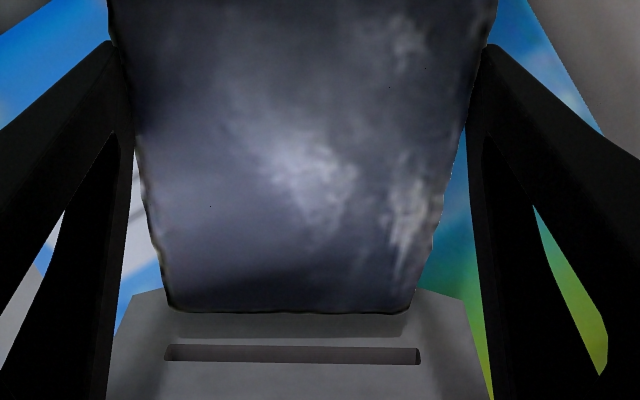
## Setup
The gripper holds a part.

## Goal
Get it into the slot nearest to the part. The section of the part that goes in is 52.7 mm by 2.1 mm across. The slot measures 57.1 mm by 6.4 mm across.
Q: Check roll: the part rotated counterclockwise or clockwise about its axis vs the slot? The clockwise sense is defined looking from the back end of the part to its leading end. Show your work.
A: Across its leading end, its midline runs from (174, 312) to (406, 312)
Matched to the slot, that would run from (175, 307) to (406, 317)
So it's rolled about 3° counterclockwise
Final answer: Counterclockwise
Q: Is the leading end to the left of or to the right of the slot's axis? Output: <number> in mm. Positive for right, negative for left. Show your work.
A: Leading end at (290, 312), slot at (292, 354)
Gap along the axis ≈ 11.4 mm
Pushed straight in, it lands at (291, 355)
Its miss has a component of 1.3 px left
Scale that way ≈ 4.48 px/mm
Offset = 1.3 / 4.48 = 0.3 mm
Final answer: -0.3
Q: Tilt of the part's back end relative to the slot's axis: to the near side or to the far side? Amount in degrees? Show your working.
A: If it were straight, the part would be seen about 56° from end-on
It's seen about 36° from end-on
Its back end leans 56 - 36 = 20° to the near side, so its leading end points to the far side
Final answer: 20° to the near side
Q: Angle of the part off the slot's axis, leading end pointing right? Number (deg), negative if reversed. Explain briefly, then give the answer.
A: Leading end at (290, 312)
50 mm back along its center line: (292, 139)
If it were straight, that would be at (288, 90)
The difference has a component of 3.4 px right
At about 5.57 px/mm, that's 3.4 / 5.57 = 0.6 mm
Its back end leans asin(0.6 / 50) = 1° that way, so its leading end points left
Final answer: -1
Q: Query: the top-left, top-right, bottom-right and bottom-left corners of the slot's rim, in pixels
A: (168, 343), (418, 347), (421, 365), (162, 360)
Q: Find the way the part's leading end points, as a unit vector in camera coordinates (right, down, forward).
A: [-0.03, 0.69, 0.72]
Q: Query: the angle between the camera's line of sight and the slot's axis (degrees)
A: 53
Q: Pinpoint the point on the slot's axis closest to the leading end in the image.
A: (292, 311)
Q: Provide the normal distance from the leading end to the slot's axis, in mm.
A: 0.5
